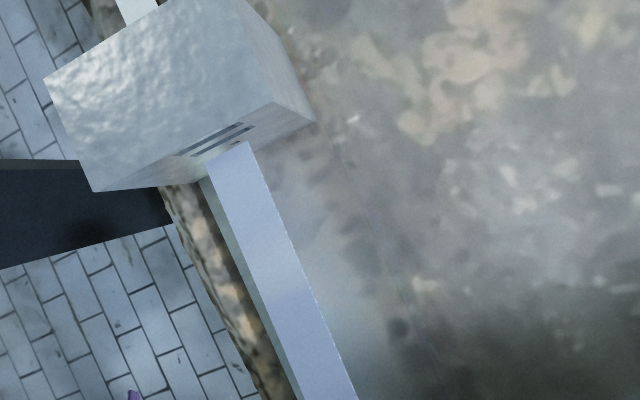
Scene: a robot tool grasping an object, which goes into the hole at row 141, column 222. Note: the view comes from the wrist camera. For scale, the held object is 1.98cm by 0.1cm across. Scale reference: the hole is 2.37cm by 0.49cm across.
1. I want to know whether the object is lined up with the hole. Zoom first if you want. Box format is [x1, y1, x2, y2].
[90, 100, 340, 350]
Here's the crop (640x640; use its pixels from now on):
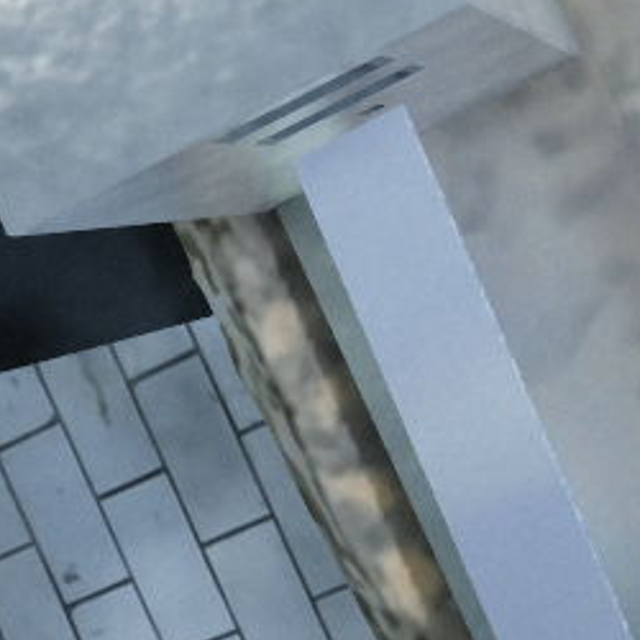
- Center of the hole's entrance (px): (339, 106)
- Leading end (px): (346, 133)
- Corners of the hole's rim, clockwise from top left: (265, 138), (399, 70), (412, 73), (282, 139)
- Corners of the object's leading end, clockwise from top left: (291, 161), (400, 104), (403, 104), (295, 161)
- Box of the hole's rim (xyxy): [265, 70, 412, 139]
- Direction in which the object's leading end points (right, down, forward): [-0.39, -0.92, 0.00]
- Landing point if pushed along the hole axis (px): (330, 97)
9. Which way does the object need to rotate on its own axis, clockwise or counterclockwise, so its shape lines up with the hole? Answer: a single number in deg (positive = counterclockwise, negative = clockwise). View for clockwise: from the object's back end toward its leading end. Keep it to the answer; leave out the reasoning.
-4.8
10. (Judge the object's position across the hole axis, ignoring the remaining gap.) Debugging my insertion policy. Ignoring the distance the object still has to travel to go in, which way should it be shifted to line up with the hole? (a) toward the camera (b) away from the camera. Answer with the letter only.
b
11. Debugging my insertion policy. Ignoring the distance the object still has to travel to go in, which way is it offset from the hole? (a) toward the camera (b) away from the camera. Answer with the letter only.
a
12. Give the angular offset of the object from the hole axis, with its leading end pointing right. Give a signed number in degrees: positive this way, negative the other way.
0.5
